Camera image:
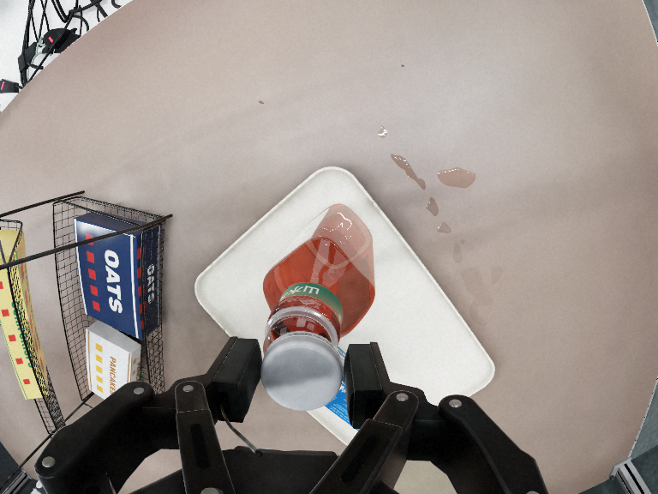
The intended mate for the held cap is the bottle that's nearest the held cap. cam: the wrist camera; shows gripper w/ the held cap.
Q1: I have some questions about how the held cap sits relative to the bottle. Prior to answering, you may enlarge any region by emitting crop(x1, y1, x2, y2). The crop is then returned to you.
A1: crop(240, 290, 390, 440)
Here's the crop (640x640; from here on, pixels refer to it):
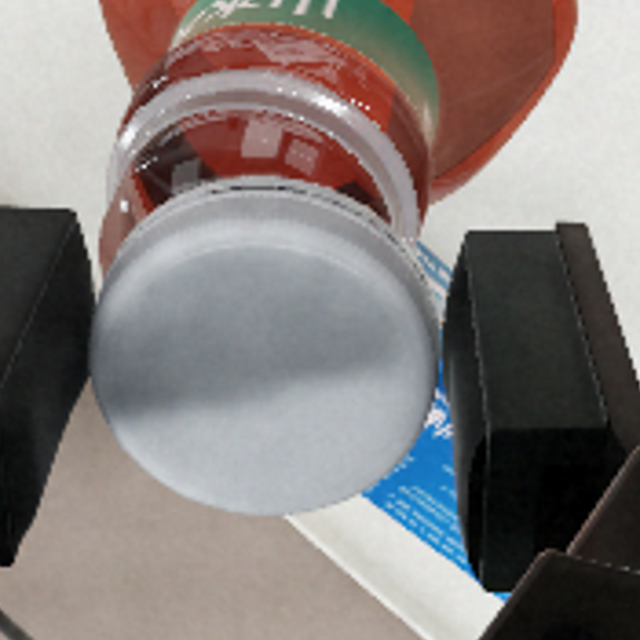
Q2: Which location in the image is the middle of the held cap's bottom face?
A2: (267, 332)
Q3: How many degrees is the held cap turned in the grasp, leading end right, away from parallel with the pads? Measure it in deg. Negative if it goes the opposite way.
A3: 0
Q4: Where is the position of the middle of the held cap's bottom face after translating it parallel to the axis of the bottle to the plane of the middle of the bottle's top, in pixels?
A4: (277, 300)
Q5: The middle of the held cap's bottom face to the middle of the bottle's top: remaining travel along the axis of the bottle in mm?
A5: 6.7 mm
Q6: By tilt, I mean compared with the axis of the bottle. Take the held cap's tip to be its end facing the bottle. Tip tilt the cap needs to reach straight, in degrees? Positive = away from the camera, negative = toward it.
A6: -11°
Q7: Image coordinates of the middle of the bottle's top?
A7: (238, 273)
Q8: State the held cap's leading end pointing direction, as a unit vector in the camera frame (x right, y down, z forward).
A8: [0.00, -0.12, 0.99]
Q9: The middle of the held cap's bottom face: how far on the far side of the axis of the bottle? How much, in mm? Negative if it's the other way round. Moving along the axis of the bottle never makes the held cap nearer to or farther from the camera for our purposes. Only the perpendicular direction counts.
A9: 2.1
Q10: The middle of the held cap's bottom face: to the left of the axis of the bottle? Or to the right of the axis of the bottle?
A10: right
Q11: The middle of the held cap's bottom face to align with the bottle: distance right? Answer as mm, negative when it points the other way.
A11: -5.5
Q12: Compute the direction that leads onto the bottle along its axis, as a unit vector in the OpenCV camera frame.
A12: [0.11, -0.27, 0.96]
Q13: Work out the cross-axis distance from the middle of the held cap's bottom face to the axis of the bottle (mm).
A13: 5.8
